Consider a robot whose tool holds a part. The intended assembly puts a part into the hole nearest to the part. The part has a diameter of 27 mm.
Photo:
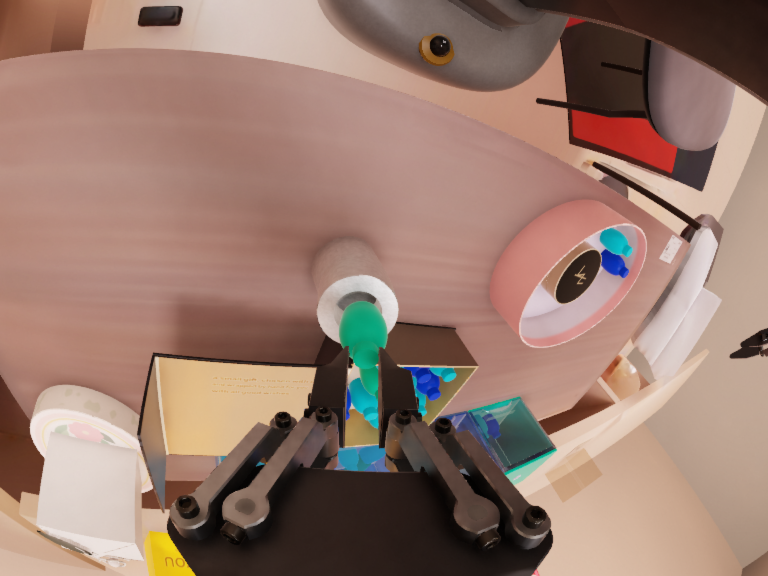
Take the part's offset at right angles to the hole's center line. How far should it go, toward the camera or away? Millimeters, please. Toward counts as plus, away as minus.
+3 mm

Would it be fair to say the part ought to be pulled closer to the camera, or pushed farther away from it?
pulled

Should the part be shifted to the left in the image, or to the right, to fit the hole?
It should be shifted to the left.
